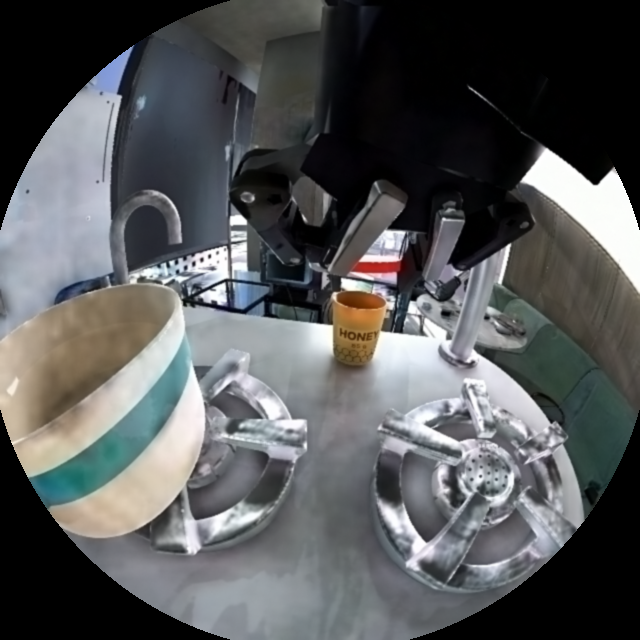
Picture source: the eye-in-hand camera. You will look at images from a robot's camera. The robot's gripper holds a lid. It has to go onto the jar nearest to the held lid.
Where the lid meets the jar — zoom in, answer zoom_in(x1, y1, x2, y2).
zoom_in(300, 220, 410, 330)
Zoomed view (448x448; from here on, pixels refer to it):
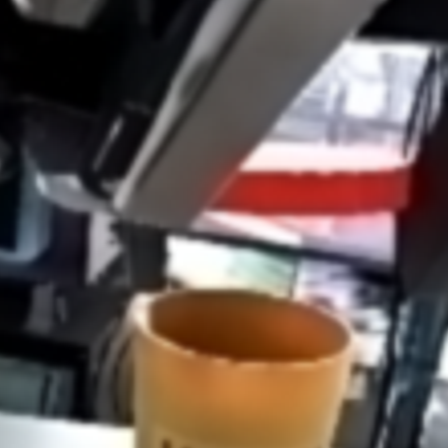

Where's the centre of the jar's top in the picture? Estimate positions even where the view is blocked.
(245, 321)

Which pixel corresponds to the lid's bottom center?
(278, 195)

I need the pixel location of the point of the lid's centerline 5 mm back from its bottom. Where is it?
(278, 169)

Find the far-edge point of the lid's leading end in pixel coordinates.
(280, 178)

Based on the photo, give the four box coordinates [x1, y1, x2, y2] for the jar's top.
[131, 285, 358, 366]

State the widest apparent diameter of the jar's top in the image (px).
228

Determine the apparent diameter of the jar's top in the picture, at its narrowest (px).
77

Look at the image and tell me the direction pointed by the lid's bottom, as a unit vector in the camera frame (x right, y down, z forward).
[0.03, 0.93, 0.37]

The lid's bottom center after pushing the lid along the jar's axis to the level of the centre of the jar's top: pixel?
(262, 324)

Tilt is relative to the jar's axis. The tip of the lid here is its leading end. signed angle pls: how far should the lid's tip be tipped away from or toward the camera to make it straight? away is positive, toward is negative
+3°

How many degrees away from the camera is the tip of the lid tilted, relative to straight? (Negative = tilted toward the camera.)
-3°

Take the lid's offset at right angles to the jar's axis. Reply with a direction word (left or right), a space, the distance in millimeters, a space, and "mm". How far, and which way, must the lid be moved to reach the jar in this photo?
left 3.3 mm

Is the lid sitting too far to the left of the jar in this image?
No

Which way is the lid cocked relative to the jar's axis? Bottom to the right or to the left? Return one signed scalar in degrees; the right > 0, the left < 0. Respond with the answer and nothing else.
6

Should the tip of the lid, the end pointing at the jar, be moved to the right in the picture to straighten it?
No

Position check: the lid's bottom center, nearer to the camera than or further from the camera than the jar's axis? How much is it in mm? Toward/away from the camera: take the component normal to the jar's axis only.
Unclear from this view: somewhere between 3.0 mm nearer and 8.0 mm further. I'd look again from closer, or from another side.
